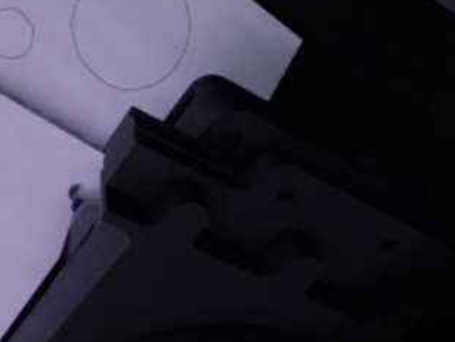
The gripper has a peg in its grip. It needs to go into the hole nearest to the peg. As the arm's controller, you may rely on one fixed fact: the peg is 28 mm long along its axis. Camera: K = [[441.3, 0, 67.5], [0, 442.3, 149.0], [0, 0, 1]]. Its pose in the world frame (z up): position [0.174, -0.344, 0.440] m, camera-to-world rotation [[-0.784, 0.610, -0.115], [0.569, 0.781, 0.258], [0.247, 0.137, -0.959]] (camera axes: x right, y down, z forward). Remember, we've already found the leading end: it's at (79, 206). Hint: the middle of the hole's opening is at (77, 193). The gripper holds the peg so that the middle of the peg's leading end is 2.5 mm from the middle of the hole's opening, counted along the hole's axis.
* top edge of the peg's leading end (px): (79, 198)
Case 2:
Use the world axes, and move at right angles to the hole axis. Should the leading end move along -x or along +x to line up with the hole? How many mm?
-x, 3.4 mm
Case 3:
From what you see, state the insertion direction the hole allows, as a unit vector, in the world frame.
[0.00, 0.00, -1.00]
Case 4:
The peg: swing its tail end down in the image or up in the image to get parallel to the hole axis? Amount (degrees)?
Can't tell exactly from this view: somewhere between 39.0 degrees up and 20.0 degrees down. I'd look again from closer, or from another side.
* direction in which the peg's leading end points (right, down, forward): [-0.23, -0.21, 0.95]
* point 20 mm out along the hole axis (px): (89, 203)
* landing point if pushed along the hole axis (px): (77, 204)
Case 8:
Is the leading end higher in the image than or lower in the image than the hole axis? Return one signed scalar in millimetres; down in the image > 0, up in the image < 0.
5.8
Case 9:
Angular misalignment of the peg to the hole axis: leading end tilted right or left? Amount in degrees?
Hard to tell from this view: somewhere between 27.0 degrees left and 33.0 degrees right. I'd look again from closer, or from another side.
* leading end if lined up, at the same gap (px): (79, 194)
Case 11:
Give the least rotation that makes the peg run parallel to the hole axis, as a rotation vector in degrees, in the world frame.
[3, -3, 0]
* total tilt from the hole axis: 4.5 degrees
